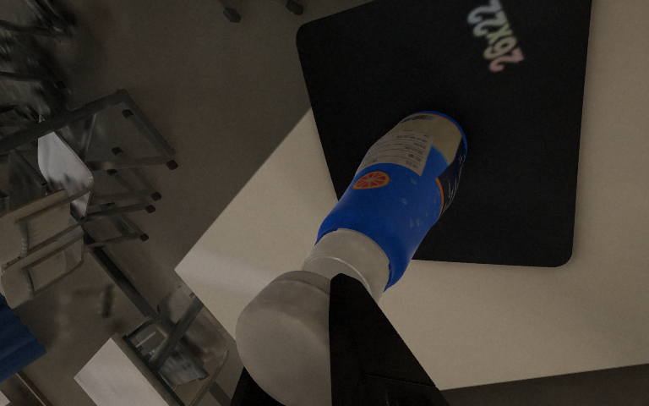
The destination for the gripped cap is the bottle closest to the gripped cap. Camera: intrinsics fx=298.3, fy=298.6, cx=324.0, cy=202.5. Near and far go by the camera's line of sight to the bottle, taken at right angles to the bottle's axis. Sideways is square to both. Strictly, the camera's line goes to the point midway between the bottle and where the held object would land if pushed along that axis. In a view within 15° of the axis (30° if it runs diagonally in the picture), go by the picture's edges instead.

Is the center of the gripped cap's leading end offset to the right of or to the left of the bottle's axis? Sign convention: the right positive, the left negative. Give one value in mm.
-0.2

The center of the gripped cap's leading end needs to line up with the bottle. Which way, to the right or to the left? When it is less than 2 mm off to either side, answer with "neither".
neither

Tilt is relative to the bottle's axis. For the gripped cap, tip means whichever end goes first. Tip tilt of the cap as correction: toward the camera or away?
As correction, the tip should be tilted 9° toward the camera.

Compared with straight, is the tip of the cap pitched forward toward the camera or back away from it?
The tip is pitched back away from the camera.

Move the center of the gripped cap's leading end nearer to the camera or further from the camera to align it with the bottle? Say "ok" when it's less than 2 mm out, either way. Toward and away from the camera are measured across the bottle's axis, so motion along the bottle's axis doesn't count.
Nearer

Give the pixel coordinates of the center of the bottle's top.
[335, 288]

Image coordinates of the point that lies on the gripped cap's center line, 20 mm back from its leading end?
[284, 360]

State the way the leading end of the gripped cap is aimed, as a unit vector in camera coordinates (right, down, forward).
[0.42, -0.28, 0.86]

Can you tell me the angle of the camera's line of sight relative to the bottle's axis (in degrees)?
49 degrees

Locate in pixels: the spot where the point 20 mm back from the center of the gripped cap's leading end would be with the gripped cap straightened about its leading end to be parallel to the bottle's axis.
[283, 367]

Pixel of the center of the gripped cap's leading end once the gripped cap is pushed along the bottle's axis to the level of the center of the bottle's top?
[332, 291]
